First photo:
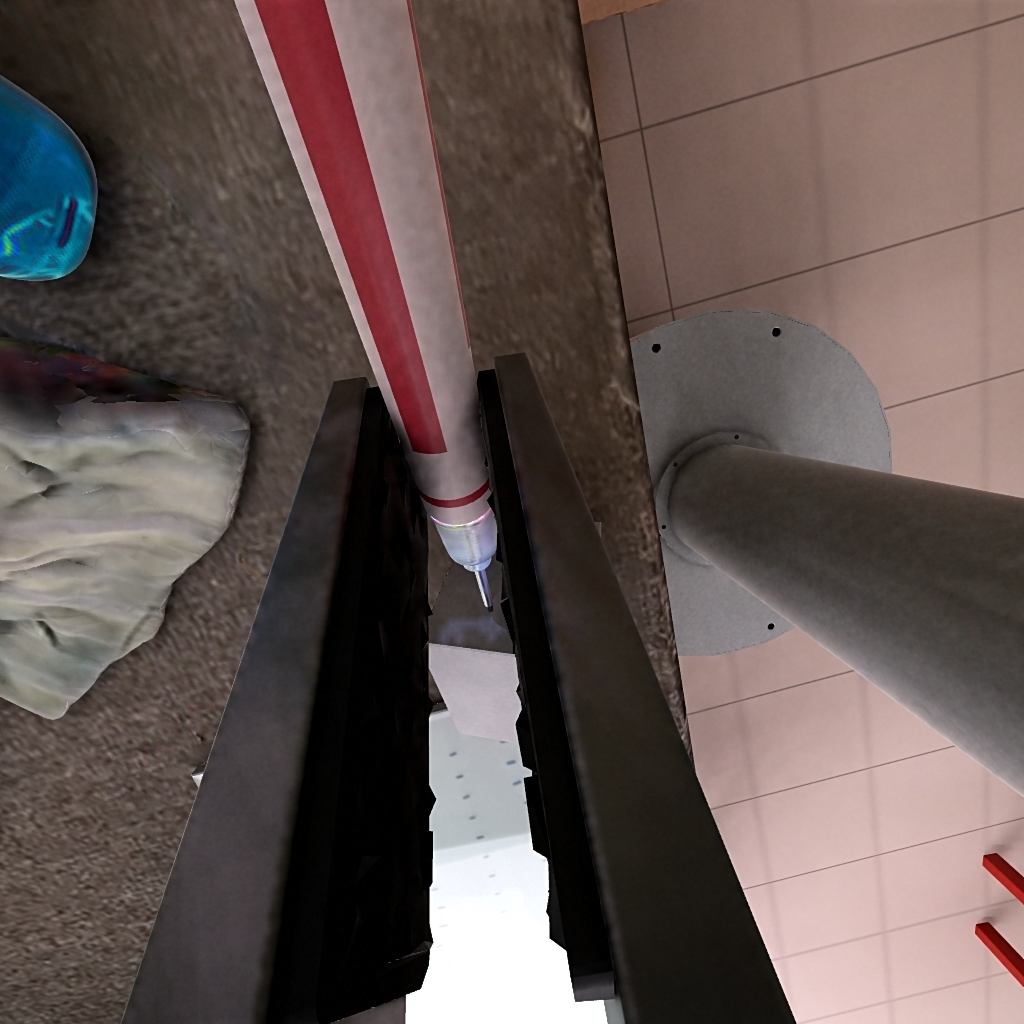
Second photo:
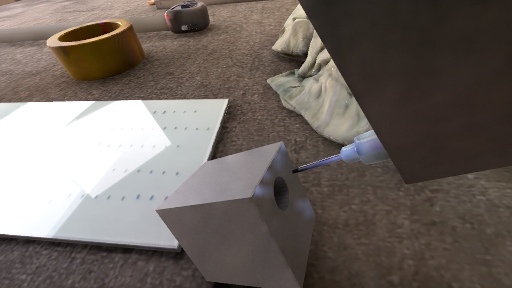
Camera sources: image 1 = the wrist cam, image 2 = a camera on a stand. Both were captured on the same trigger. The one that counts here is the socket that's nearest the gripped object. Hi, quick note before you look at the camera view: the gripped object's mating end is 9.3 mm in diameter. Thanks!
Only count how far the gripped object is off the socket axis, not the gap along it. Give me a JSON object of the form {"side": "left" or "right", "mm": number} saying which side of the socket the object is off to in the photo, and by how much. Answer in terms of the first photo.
{"side": "left", "mm": 5.8}
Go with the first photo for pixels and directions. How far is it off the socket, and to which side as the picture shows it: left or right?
5.8 mm to the left
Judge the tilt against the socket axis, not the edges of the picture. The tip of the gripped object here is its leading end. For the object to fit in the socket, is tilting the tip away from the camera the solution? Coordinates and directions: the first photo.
No
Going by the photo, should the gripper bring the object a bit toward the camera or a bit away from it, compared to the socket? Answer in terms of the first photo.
A bit away from the camera, 3.6 mm.
